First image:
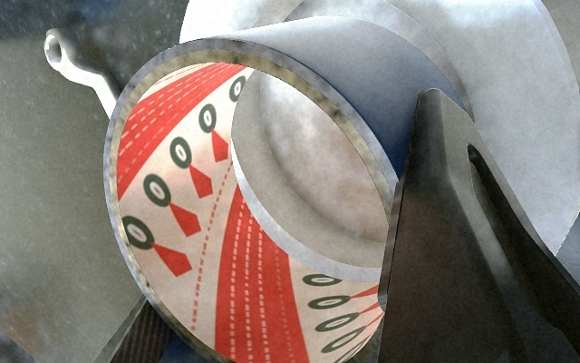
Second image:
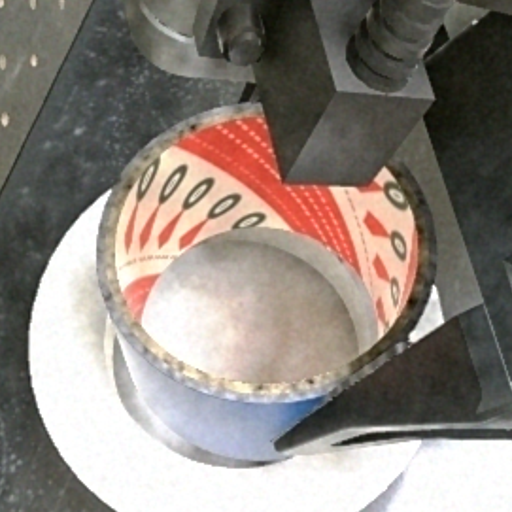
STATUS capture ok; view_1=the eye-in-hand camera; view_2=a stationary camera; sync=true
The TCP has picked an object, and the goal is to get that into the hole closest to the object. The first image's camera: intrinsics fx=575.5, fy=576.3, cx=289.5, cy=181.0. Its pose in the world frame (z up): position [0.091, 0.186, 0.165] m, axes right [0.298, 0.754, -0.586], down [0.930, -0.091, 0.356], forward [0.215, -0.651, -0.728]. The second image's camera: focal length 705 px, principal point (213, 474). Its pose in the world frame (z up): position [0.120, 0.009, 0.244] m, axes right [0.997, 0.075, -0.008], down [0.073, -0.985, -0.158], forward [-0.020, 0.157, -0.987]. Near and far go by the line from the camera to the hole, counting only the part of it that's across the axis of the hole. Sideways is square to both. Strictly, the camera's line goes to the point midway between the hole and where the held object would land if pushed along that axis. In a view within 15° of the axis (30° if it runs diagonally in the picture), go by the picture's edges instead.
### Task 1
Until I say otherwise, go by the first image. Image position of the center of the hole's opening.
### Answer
(335, 138)

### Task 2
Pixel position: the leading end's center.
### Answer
(334, 165)

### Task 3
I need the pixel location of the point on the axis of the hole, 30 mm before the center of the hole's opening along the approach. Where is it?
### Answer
(274, 174)

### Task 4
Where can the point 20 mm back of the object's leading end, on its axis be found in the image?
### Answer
(299, 188)

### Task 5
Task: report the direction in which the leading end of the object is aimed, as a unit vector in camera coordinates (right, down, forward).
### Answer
[0.52, -0.32, 0.79]

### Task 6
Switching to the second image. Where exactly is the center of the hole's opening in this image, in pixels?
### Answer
(236, 338)

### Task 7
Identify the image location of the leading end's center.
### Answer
(258, 331)

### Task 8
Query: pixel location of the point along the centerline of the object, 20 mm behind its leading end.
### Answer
(261, 299)

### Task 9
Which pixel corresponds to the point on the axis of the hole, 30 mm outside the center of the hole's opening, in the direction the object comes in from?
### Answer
(239, 300)

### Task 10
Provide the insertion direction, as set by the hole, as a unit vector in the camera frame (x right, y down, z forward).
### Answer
[0.01, 0.16, 0.99]

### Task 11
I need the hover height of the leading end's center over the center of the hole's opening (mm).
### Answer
5

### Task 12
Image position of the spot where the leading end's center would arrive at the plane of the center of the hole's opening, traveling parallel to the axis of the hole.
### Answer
(257, 337)

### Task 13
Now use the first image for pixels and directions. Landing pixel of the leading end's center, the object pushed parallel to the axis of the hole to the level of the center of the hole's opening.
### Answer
(343, 159)

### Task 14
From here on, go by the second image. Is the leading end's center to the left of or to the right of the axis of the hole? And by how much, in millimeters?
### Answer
7 mm right

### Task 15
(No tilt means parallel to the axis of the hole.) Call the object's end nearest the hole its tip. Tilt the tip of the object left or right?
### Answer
Left

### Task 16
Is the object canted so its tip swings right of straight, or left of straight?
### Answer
Right

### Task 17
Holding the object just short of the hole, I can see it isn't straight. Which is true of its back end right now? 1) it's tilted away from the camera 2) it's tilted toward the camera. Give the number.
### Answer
1

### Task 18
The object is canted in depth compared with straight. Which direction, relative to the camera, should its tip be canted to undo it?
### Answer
Away from the camera

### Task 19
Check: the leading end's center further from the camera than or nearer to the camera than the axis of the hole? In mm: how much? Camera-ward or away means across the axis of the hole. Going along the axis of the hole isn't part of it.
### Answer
1 mm further

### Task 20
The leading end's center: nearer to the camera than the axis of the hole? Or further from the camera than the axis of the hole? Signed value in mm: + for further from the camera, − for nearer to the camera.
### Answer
+1

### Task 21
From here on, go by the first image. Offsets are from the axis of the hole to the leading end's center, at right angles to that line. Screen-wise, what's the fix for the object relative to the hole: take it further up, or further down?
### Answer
Take it further up on the screen.

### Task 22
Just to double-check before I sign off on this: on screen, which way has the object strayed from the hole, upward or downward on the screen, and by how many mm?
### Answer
Downward, 6 mm
